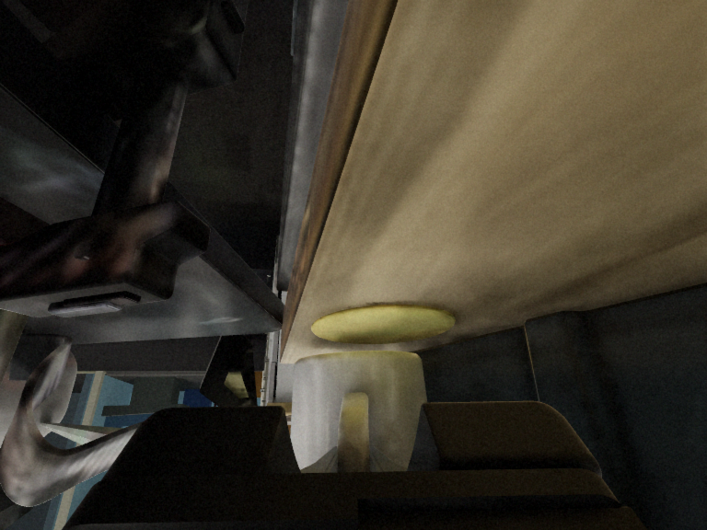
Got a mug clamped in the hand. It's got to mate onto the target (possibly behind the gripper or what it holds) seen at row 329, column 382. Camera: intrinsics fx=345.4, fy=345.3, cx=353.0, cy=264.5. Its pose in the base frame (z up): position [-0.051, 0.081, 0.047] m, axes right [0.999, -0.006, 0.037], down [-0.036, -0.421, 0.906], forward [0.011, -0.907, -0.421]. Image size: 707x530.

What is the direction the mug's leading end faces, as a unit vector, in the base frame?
[0.00, 0.07, -1.00]
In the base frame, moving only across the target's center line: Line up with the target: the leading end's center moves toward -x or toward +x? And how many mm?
13 mm +x
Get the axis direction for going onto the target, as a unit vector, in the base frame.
[0.00, 0.00, -1.00]
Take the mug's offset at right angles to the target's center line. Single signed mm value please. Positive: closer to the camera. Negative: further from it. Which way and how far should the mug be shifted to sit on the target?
31
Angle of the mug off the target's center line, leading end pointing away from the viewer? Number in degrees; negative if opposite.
-4.1
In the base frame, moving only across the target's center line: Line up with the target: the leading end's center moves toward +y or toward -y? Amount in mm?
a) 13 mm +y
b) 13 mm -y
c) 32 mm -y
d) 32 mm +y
d
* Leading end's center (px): [357, 357]
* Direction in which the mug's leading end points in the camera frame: [-0.04, -0.93, 0.36]
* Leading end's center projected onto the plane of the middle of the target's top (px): [356, 343]
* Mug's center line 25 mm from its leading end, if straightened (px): [359, 403]
